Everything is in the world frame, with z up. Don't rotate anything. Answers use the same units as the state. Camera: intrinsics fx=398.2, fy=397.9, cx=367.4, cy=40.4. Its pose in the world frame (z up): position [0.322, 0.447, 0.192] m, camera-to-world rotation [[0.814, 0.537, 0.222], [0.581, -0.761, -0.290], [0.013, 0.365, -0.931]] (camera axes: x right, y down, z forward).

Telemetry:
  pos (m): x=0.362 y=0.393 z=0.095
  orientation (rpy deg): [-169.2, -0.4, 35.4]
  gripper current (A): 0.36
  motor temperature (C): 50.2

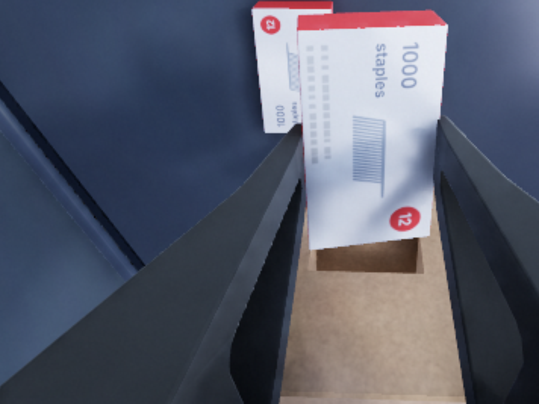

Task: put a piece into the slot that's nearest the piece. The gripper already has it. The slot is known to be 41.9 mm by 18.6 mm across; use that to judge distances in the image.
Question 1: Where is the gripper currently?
x=0.362 y=0.393 z=0.095
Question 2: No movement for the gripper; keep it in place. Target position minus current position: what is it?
x=0.000 y=0.000 z=0.000
